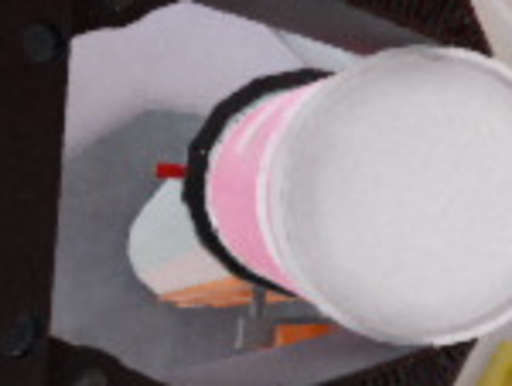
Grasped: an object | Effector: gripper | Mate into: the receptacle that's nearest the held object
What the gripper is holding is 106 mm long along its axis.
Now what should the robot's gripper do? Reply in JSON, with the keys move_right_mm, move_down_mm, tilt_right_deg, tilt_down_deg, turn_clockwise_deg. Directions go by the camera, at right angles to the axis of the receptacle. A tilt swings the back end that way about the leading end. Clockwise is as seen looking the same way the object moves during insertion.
{"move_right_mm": 6.0, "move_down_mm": -6.7, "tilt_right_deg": 1, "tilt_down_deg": -8, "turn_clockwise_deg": 0}
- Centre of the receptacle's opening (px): (324, 181)
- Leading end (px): (325, 188)
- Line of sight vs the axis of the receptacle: 15°
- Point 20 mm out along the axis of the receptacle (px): (340, 173)
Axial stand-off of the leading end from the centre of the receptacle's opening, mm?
Can't tell exactly from this far: probably 23 to 55 mm. A closer look would settle it.
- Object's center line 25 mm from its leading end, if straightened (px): (348, 177)
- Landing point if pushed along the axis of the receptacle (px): (302, 199)
